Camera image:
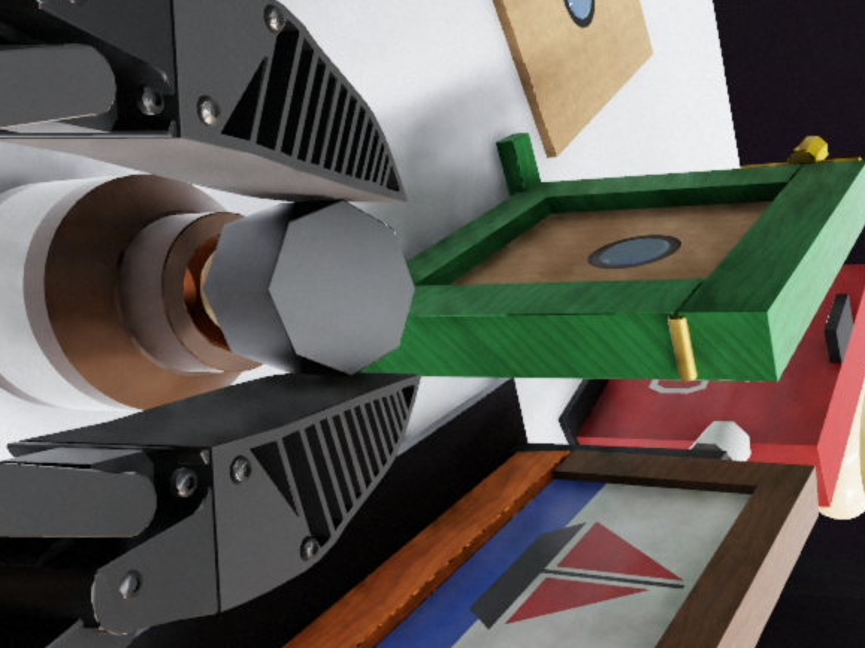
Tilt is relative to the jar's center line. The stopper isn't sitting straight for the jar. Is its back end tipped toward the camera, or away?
Toward
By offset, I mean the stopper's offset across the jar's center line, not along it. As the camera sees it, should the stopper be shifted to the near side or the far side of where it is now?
the far side
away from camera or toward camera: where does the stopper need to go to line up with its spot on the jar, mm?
away from camera, 10.1 mm
